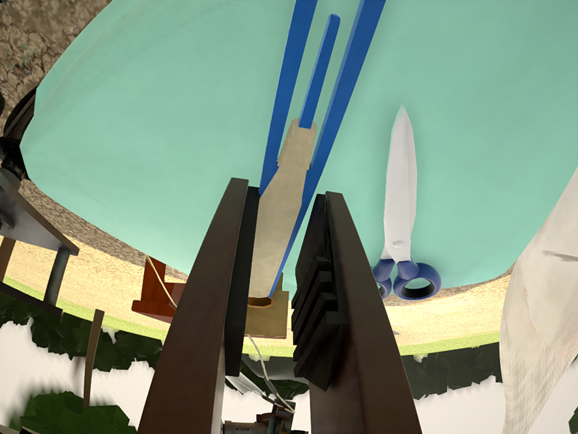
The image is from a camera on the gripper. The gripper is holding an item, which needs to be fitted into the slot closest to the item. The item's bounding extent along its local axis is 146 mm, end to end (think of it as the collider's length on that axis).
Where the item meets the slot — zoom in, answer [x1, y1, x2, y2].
[200, 250, 300, 350]
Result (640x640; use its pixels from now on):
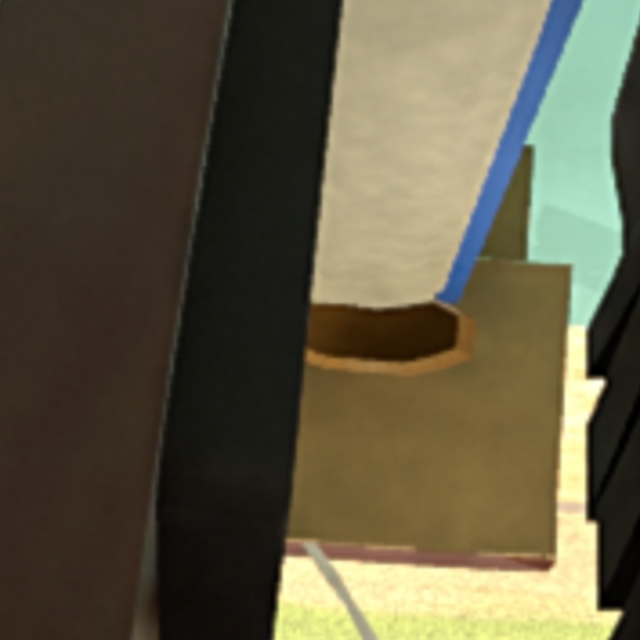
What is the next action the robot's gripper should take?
Tilt the item's back end 4° left and 17° down in the image, pivoting on its leading end. Move the item 0.7 mm right and 3.3 mm down in the image. Then guide it straight in.
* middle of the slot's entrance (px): (377, 331)
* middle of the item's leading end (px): (368, 286)
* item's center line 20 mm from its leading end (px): (392, 190)
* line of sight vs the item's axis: 18°
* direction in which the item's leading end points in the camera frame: [-0.18, 0.55, 0.82]
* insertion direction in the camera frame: [-0.12, 0.28, 0.95]
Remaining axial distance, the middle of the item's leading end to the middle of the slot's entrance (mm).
Unclear from nearly end-on: probably 0 to 5 mm. A side view would settle it.
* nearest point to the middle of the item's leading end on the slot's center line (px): (377, 331)
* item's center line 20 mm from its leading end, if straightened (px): (371, 285)
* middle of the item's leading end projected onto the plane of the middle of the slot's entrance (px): (368, 286)
